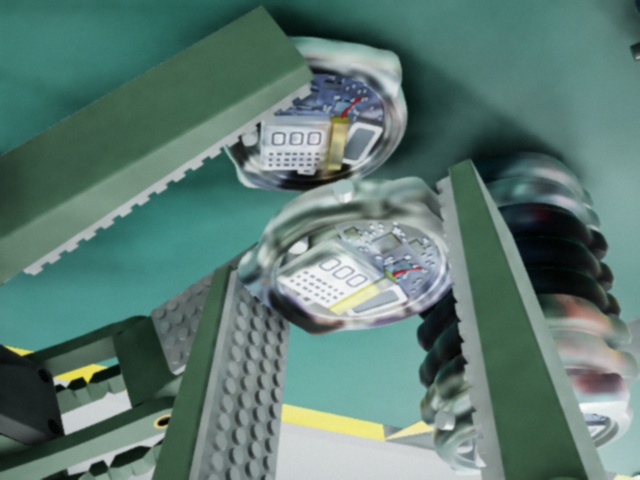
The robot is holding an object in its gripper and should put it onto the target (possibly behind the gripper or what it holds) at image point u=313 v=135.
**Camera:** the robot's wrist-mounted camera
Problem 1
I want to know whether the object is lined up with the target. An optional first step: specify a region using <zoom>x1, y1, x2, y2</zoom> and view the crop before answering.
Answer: <zoom>110, 0, 500, 390</zoom>
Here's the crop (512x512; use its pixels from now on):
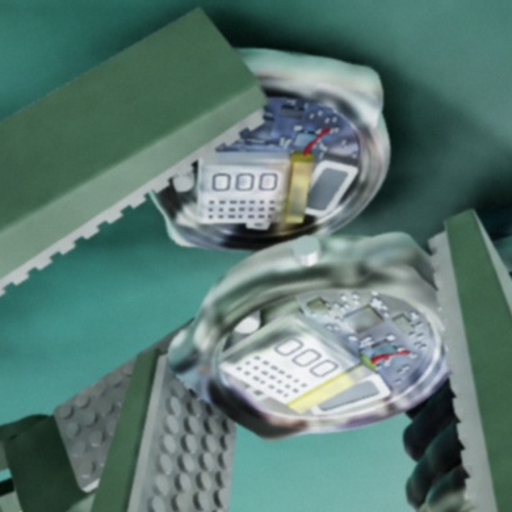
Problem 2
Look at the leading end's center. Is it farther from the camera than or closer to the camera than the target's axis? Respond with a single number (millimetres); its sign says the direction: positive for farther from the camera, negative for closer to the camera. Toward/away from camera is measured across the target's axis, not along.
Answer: 6.6
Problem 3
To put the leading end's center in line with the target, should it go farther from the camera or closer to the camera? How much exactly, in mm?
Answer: Closer, 6.6 mm
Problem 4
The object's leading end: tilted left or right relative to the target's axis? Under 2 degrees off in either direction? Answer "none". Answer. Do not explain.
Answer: none
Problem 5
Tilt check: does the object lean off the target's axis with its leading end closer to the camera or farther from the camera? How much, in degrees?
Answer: Farther, 4 degrees
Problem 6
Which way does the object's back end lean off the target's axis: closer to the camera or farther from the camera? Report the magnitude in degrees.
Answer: Closer, 4 degrees
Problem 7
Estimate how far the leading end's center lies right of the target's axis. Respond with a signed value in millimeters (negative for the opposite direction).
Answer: 6.3
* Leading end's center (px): (323, 320)
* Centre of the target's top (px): (267, 177)
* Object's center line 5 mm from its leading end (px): (326, 343)
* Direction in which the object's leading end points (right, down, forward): [-0.07, -0.77, 0.63]
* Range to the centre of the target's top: 16.5 cm
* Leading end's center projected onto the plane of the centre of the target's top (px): (304, 197)
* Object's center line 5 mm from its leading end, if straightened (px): (327, 344)
